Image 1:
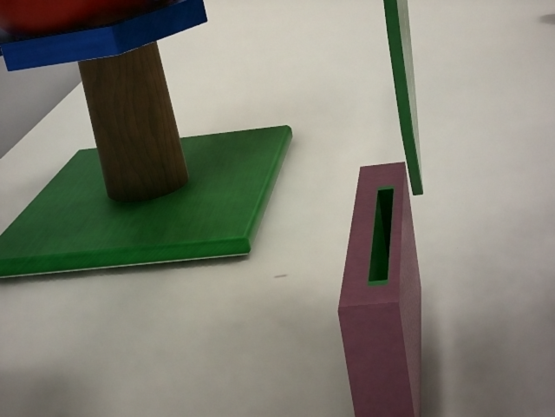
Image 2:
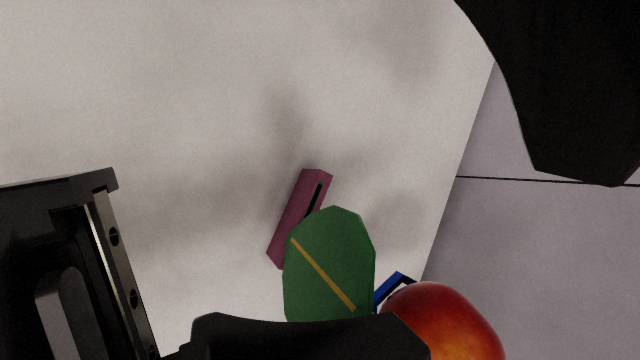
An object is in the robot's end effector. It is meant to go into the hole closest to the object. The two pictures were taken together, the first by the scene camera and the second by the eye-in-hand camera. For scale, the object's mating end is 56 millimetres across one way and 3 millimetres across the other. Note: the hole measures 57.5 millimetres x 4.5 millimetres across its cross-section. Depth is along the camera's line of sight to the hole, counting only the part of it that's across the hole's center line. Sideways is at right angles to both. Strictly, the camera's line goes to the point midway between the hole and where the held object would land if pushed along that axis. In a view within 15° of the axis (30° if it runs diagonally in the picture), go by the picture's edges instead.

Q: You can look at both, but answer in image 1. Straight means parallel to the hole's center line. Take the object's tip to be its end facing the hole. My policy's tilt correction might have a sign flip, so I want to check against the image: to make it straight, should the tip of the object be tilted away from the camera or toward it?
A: The tip should be tilted away from the camera.
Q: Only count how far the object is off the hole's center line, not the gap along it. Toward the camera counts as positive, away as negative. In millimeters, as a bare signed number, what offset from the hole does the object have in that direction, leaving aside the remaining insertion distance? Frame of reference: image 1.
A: -20.4
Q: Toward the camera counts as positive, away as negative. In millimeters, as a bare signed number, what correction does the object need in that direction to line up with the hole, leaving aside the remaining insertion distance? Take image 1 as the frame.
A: 20.4
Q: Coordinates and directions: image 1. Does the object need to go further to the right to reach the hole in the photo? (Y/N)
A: N
